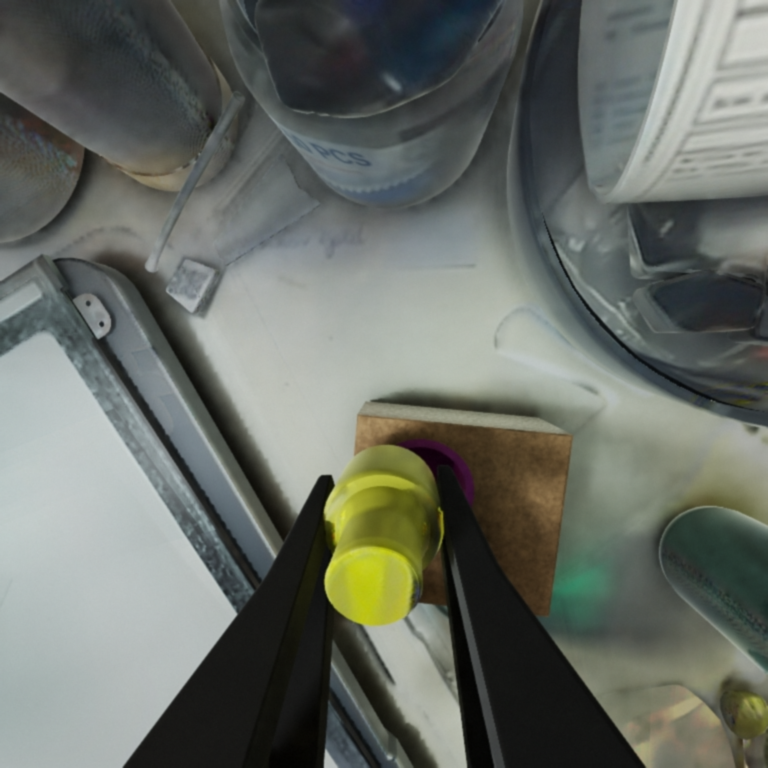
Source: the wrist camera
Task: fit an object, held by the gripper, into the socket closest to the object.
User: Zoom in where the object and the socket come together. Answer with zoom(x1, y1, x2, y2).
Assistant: zoom(220, 320, 550, 650)
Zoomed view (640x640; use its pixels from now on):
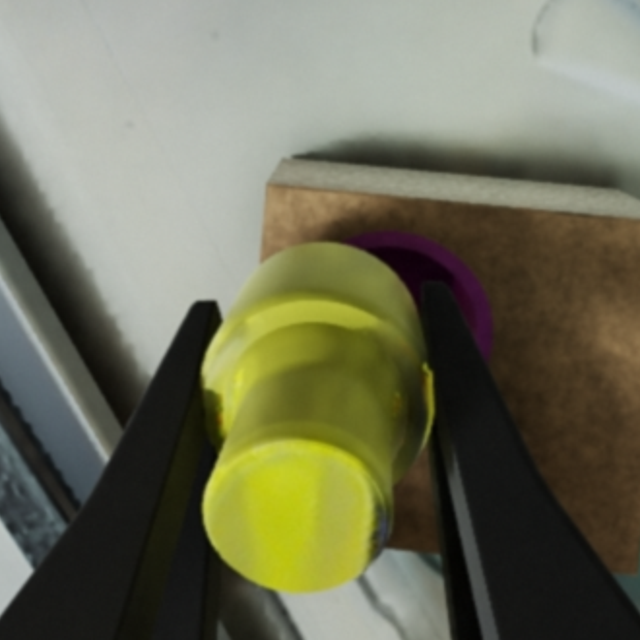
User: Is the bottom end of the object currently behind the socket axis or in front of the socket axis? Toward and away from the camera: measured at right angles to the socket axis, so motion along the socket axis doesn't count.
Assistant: in front
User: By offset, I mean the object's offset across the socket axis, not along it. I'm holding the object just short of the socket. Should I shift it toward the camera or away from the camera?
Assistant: I should shift it away from the camera.
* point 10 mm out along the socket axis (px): (392, 356)
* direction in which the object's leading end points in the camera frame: [0.06, -0.08, 0.99]
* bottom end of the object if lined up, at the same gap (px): (394, 369)
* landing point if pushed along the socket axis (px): (328, 304)
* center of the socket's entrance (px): (389, 334)
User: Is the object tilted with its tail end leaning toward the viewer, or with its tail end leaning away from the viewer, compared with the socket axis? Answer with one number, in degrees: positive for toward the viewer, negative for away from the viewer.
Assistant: +1
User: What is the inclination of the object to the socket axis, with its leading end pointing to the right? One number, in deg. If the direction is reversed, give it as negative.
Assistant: +1
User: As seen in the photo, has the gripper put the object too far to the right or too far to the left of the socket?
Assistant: It has put it too far to the left.
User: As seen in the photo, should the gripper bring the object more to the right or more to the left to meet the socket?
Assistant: It should bring it more to the right.
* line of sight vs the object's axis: 19°
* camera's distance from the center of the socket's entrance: 14.1 cm
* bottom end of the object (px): (325, 336)
